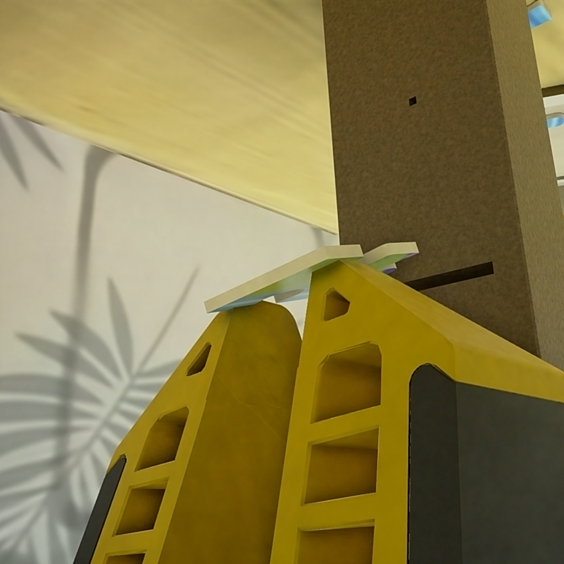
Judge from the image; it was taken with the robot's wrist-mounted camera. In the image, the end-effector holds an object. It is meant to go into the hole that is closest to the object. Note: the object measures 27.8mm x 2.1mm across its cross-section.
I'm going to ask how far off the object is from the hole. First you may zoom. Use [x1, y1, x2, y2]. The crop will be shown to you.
[210, 100, 540, 430]
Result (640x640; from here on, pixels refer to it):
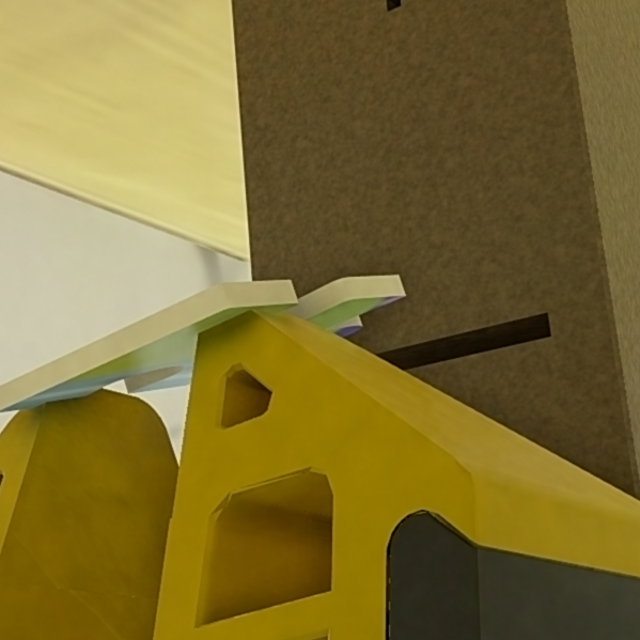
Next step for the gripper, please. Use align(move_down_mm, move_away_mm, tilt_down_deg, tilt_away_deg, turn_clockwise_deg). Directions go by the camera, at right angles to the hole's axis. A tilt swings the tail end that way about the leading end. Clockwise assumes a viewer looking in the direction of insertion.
align(-0.8, -1.5, -12, 7, 7)
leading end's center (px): (340, 328)
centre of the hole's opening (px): (432, 351)
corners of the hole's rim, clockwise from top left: (328, 365), (547, 312), (551, 336), (330, 387)
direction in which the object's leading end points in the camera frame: [0.63, -0.07, 0.77]
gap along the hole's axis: 17.1 mm
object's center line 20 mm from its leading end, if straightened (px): (226, 289)
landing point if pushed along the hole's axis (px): (420, 354)
